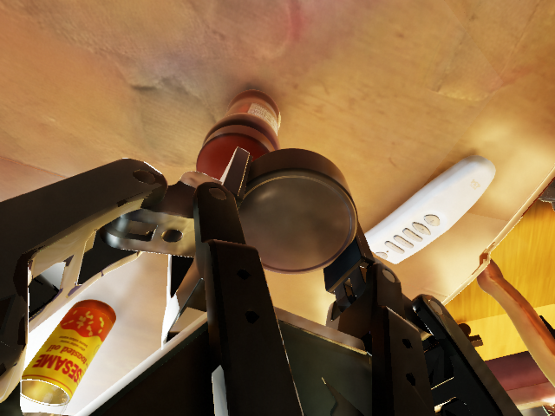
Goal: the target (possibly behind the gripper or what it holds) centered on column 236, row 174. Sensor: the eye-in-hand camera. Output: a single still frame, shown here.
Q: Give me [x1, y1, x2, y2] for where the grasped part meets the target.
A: [30, 20, 370, 360]
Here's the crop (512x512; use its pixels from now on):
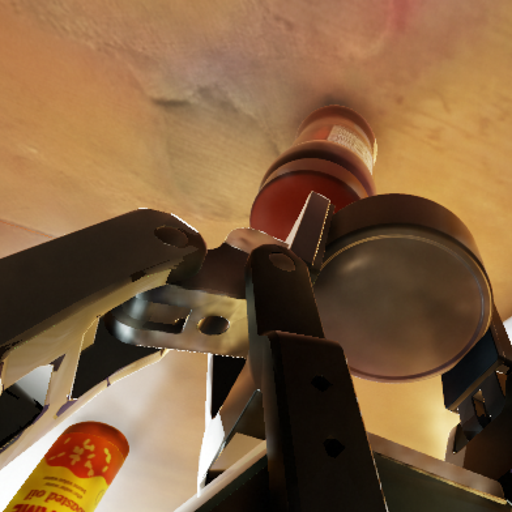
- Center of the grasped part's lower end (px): [393, 274]
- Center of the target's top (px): [310, 233]
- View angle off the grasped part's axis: 32.6°
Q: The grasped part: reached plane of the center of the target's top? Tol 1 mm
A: No
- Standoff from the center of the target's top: 22.5 mm
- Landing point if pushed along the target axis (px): [390, 239]
